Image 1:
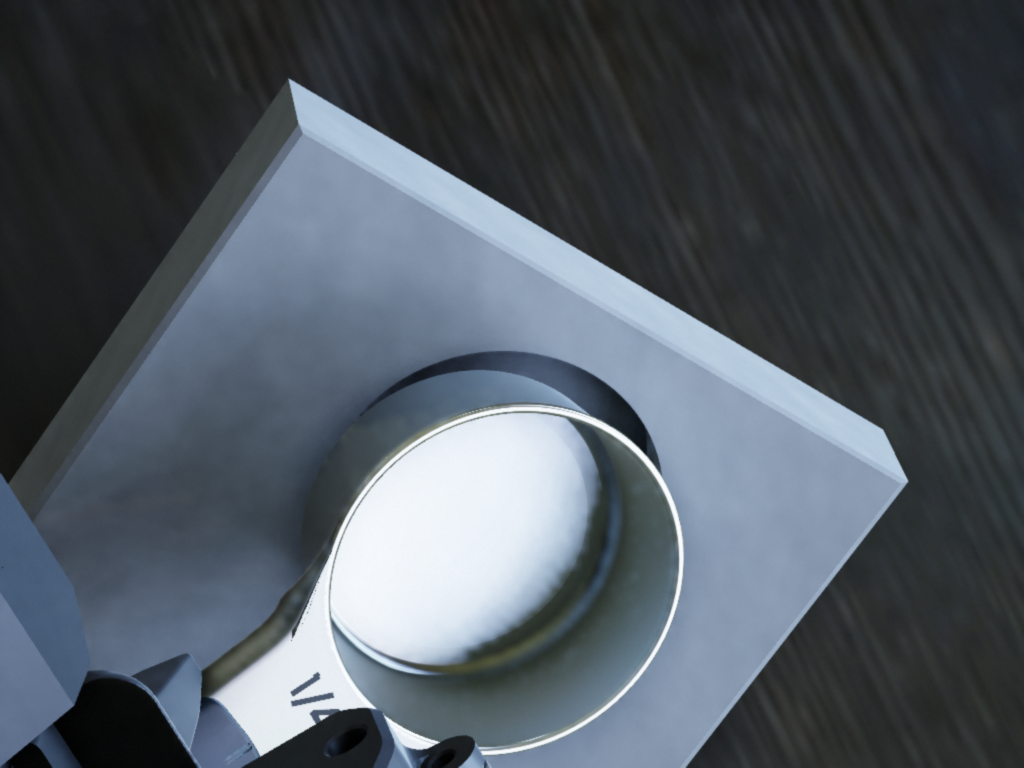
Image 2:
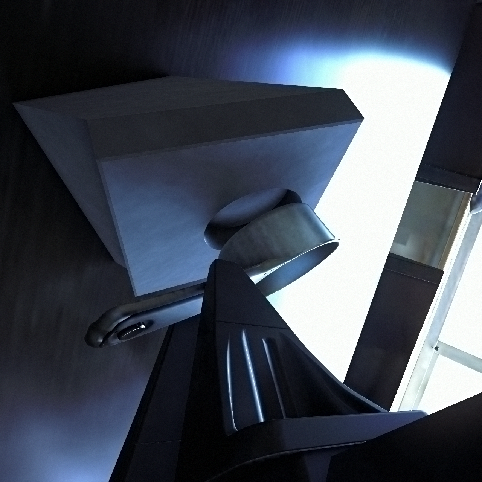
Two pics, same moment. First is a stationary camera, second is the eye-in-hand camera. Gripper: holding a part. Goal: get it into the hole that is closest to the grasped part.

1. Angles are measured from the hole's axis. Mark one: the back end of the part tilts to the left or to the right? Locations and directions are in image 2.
right
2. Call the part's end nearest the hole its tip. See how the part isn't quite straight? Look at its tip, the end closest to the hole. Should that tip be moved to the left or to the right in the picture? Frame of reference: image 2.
Right
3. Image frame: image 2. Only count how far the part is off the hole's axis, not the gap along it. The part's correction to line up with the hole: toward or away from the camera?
Away
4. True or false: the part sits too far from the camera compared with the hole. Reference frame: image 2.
False
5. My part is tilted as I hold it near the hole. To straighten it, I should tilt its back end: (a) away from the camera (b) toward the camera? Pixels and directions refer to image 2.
b
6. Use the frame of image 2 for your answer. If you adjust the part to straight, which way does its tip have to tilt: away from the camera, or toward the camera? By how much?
Away from the camera, 8 degrees
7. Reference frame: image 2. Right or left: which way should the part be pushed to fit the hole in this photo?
It should be pushed to the left.
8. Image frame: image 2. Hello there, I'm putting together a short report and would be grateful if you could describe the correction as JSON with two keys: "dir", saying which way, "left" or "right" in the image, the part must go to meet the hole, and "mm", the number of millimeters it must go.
{"dir": "left", "mm": 2.3}
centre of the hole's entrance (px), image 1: [492, 507]
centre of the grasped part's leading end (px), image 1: [459, 523]
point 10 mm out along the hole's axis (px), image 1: [500, 535]
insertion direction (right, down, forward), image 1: [-0.13, -0.43, 0.89]
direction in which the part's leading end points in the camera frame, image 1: [-0.30, -0.33, 0.89]
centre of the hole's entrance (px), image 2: [253, 222]
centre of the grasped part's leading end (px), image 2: [263, 233]
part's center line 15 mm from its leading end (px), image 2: [278, 257]
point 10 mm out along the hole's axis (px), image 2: [260, 237]
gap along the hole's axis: 12.1 mm
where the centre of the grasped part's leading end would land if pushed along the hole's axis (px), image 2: [254, 214]
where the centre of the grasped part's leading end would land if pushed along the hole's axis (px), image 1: [450, 489]
